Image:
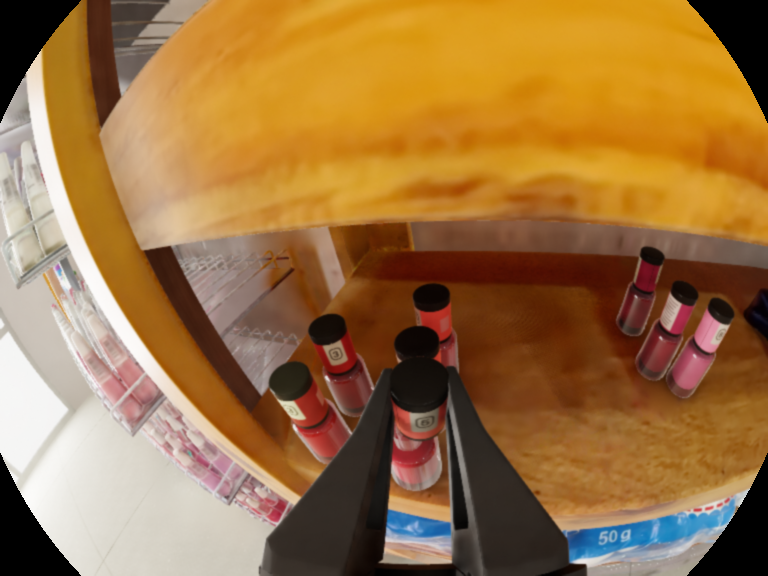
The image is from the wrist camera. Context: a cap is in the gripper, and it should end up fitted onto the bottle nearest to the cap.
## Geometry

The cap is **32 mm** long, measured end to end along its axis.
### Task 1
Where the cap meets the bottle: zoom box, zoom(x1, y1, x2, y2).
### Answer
zoom(350, 330, 480, 460)
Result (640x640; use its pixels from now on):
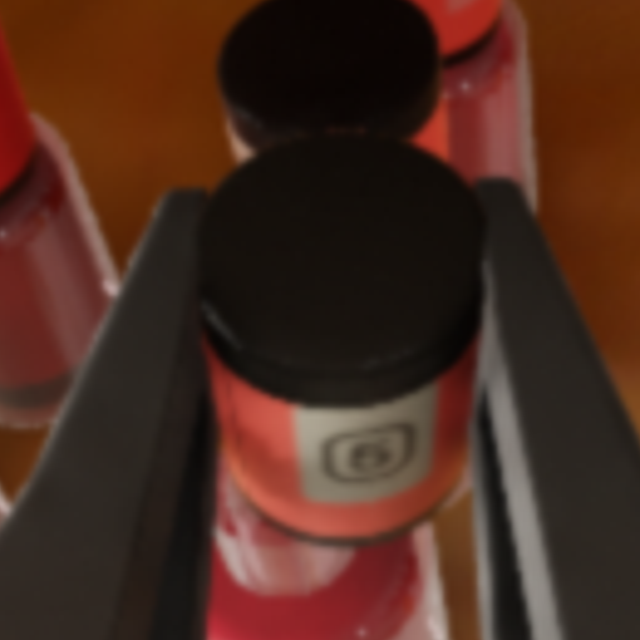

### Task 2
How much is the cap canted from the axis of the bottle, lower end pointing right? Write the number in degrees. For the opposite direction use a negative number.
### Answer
-3

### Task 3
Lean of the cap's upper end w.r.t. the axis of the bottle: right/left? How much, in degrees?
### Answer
3° right

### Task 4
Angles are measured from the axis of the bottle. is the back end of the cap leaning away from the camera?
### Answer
no
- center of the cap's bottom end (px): [348, 439]
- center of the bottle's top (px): [273, 484]
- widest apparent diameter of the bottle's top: 145 px
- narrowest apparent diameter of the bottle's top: 118 px
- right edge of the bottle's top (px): [344, 468]
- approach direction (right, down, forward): [0.18, 0.83, 0.53]
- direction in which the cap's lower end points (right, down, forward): [0.12, 0.80, 0.59]
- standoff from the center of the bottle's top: 0.0041 m
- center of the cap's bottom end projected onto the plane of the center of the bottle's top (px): [351, 461]
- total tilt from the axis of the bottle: 6°
